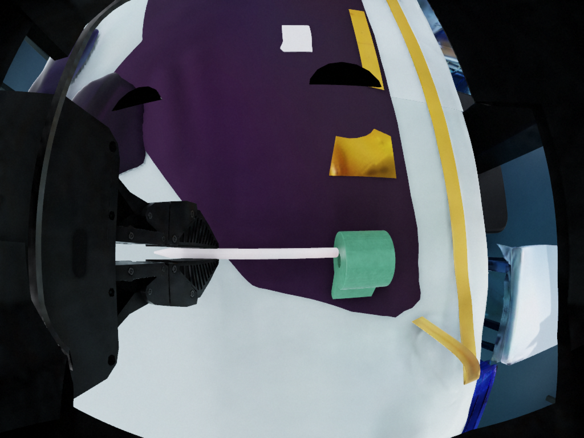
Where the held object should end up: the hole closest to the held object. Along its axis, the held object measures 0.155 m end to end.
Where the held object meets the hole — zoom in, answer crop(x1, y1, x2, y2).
crop(280, 210, 380, 310)
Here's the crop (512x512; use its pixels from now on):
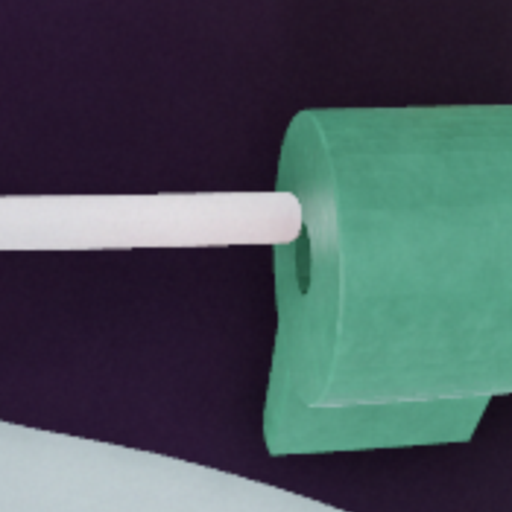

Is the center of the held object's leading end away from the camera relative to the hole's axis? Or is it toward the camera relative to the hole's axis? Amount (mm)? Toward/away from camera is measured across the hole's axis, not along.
Unclear from this view: somewhere between 3.0 mm toward and 7.0 mm away. A closer look or another angle would help.

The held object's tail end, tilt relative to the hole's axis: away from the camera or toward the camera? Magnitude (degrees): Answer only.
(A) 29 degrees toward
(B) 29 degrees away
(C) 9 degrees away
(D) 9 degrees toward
D

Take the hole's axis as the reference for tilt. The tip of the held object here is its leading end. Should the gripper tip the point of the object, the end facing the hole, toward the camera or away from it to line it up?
Toward the camera
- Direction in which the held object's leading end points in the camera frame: [0.98, 0.01, 0.19]
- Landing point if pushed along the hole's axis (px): [299, 216]
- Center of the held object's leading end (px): [294, 216]
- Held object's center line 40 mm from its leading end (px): [60, 222]
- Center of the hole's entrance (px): [303, 258]
